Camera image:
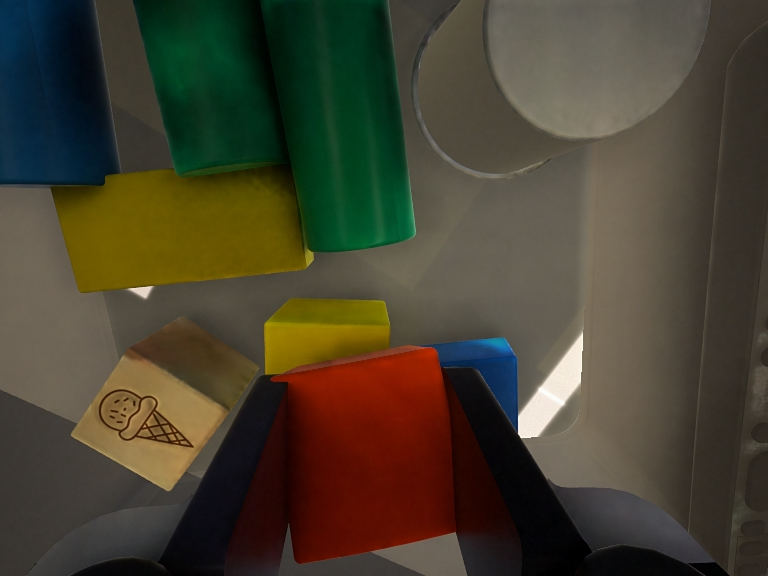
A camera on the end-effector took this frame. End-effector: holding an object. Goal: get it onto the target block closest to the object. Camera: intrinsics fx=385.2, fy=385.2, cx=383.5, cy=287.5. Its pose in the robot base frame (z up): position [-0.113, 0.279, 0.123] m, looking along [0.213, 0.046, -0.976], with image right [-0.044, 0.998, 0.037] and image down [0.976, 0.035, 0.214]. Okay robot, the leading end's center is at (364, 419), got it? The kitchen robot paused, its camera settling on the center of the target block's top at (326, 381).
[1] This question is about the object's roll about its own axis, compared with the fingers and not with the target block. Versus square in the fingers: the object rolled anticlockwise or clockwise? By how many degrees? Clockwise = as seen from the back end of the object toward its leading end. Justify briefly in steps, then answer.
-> Across its leading end, its midline runs from (303, 431) to (424, 407)
Square in the fingers, that would run from (303, 420) to (426, 418)
So it's rolled about 10° anticlockwise
Final answer: anticlockwise, 10 degrees
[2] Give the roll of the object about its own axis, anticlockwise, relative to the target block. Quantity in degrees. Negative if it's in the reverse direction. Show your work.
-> Across its leading end, its midline runs from (303, 431) to (424, 407)
Matched to the target block, that would run from (303, 417) to (426, 421)
So it's rolled about 12° anticlockwise
Final answer: 12
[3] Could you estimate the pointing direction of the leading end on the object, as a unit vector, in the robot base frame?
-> [0.36, 0.02, -0.93]
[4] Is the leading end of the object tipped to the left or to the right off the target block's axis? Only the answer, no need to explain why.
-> right
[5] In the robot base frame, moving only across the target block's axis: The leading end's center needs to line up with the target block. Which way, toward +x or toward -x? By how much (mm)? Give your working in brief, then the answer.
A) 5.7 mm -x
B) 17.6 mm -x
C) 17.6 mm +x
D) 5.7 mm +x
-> Move to the right ≈ -10.3 mm, along [0.09, 1.00, 0.00]
Move further from the camera ≈ -4.8 mm, along [1.00, -0.09, 0.00]
x: -10.3 × 0.09 + -4.8 × 1.0 = -5.7 mm
Final answer: A
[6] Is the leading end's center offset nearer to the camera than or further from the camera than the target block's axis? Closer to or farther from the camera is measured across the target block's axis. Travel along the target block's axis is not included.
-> further
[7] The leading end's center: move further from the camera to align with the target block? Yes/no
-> no
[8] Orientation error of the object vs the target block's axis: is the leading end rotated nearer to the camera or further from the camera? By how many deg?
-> further, 21 degrees
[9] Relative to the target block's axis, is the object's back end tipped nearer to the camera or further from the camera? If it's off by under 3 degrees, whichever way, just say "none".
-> nearer
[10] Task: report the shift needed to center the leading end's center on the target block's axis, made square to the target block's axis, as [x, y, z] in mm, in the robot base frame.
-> [-5.7, -9.9, 0.0]
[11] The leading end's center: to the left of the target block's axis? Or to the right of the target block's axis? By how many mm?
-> right, 10.3 mm
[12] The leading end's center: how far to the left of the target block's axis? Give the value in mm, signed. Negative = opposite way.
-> -10.3
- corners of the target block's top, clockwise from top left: (262, 322), (390, 326), (385, 436), (265, 434)
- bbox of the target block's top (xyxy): [262, 322, 390, 436]
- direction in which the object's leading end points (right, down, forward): [-0.03, 0.15, 0.99]
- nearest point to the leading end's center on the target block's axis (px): (323, 396)
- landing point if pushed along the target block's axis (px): (365, 403)
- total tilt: 21 degrees
